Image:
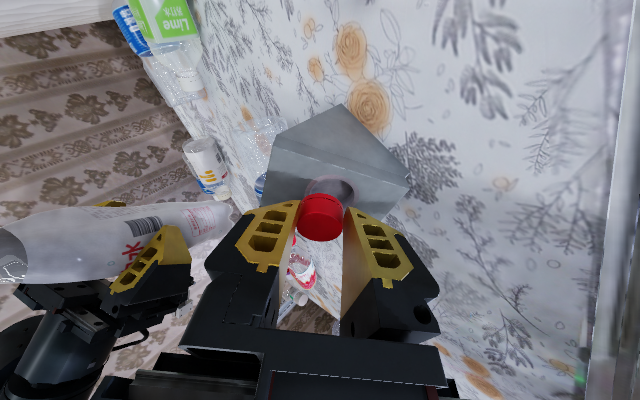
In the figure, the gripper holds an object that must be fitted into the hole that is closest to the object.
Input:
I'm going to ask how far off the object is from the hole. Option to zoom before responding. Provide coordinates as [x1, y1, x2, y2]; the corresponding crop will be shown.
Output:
[250, 130, 380, 260]
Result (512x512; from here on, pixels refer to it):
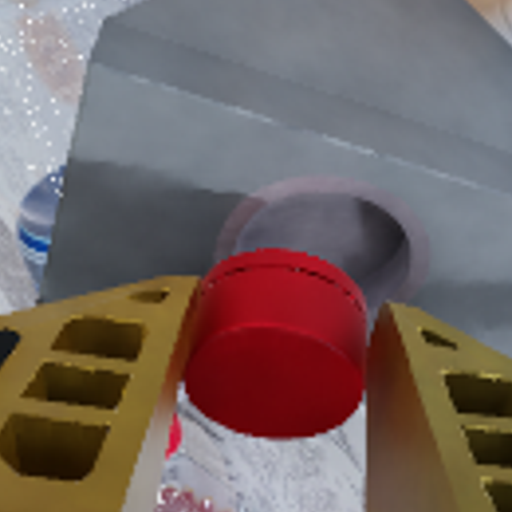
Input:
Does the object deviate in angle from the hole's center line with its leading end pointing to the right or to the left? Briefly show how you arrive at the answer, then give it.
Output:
Leading end at (280, 311)
10 mm back along its center line: (274, 356)
If it were straight, that would be at (278, 356)
The difference has a component of 3.5 px to the left
At about 6.16 px/mm, that's 3.5 / 6.16 = 0.6 mm
Its back end leans asin(0.6 / 10) = 3° that way, so its leading end points to the right
Final answer: right
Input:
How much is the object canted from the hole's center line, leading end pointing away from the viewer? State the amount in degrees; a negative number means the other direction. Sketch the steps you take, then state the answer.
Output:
Leading end at (280, 311)
10 mm back along its center line: (274, 356)
If it were straight, that would be at (278, 356)
The difference has a component of 0.3 px toward the viewer
At about 3.92 px/mm, that's 0.3 / 3.92 = 0.1 mm
Its back end leans asin(0.1 / 10) = 1° that way, so its leading end points away from the viewer
Final answer: 1
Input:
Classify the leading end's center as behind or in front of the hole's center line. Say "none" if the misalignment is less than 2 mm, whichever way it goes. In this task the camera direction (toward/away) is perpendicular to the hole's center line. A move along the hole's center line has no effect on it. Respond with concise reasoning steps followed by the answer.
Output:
Leading end at (280, 311), hole at (320, 261)
Gap along the axis ≈ 20.5 mm
Pushed straight in, it lands at (284, 231)
Its miss has a component of 29.3 px toward the viewer
Scale that way ≈ 3.81 px/mm
Offset = 29.3 / 3.81 = 7.7 mm
Final answer: in front
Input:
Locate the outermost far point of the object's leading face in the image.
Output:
(280, 366)
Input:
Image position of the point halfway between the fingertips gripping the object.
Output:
(284, 311)
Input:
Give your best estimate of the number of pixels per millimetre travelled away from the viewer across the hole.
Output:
3.7
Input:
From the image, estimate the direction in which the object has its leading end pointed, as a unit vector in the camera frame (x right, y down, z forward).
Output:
[0.10, -0.70, 0.71]
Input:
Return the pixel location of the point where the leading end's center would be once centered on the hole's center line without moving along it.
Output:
(320, 341)
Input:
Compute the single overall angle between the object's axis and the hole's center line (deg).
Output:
3 deg
